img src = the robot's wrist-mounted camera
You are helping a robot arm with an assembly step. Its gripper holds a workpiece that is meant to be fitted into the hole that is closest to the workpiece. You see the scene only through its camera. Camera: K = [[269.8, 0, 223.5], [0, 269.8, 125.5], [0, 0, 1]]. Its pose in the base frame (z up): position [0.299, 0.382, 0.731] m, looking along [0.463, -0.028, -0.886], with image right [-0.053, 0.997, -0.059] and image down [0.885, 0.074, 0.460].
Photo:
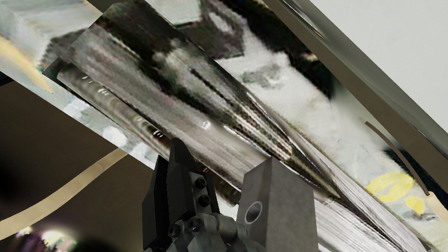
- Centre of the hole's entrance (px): x=253, y=212
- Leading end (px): x=235, y=199
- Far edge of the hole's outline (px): x=248, y=209
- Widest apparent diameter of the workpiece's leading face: 18 px
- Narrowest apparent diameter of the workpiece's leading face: 7 px
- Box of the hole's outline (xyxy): [245, 202, 260, 222]
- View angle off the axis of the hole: 59°
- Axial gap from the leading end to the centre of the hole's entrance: 18 mm
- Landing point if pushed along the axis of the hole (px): x=255, y=214
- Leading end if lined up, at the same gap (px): x=233, y=198
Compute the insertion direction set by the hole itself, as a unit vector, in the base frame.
[0.62, 0.79, 0.00]
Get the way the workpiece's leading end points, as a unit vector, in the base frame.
[0.60, 0.79, 0.06]
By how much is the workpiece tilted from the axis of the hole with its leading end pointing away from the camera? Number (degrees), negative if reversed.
-3
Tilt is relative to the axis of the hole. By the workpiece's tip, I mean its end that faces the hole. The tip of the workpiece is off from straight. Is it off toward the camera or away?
toward
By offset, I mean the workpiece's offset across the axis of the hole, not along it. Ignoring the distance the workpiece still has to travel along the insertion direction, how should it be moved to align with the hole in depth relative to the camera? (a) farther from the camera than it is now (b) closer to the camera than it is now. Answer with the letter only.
a
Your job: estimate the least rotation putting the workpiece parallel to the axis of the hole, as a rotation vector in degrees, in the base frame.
[-3, 2, -1]
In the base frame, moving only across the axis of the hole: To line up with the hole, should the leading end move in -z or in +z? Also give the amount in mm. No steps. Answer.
-z, 3 mm
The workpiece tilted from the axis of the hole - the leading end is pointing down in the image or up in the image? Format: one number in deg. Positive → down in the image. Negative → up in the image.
1
